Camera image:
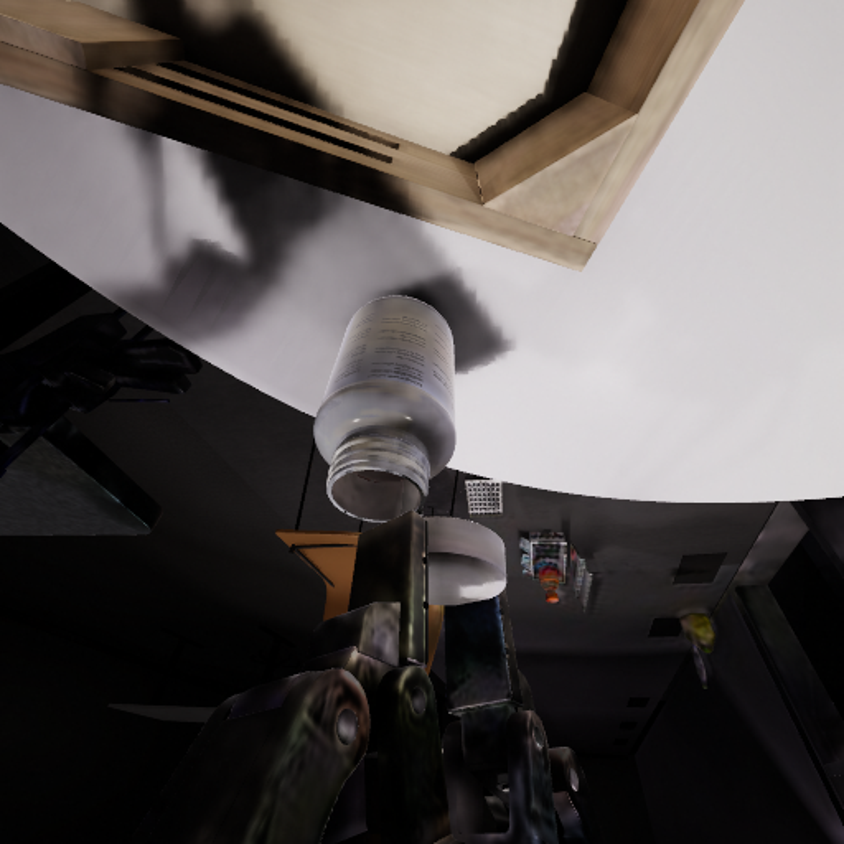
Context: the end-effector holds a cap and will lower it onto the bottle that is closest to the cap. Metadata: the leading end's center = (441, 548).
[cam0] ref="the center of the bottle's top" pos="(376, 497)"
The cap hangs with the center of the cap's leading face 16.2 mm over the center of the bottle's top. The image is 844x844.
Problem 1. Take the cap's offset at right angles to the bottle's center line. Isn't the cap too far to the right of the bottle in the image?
Yes

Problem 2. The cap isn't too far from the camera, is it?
Yes, it is.

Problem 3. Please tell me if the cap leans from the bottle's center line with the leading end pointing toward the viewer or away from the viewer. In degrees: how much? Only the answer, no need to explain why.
0°
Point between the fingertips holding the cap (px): (435, 553)
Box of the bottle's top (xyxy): [326, 467, 425, 522]
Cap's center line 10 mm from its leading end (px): (440, 579)
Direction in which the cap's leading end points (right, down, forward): [0.06, -0.71, 0.70]
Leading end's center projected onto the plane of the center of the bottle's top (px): (442, 505)
